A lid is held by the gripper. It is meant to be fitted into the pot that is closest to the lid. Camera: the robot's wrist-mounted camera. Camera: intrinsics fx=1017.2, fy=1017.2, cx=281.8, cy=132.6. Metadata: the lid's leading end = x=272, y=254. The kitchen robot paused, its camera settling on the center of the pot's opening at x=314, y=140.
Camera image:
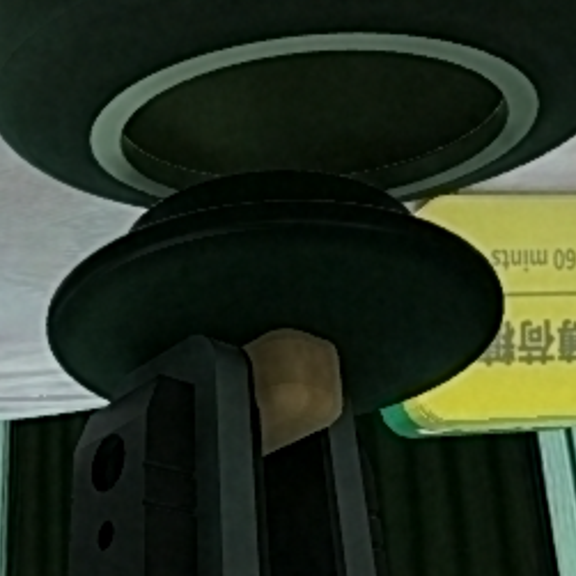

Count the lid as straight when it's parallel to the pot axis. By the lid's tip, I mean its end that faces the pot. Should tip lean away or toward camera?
toward
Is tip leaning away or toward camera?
away
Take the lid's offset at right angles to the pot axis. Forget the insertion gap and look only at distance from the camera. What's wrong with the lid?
Too far from the camera.
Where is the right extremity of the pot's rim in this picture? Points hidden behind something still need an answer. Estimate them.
x=507, y=124
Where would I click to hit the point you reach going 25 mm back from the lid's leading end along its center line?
x=283, y=427
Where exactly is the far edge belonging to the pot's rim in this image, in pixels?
x=315, y=202
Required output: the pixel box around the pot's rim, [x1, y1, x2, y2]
[119, 51, 508, 204]
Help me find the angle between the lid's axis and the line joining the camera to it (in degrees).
59.5°
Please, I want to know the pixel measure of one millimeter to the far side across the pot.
2.9
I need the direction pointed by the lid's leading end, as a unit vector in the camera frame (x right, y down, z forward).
[-0.06, -0.79, 0.61]
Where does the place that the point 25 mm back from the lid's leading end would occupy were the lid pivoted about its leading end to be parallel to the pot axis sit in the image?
x=285, y=439
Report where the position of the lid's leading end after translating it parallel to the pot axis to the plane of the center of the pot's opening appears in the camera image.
x=267, y=181
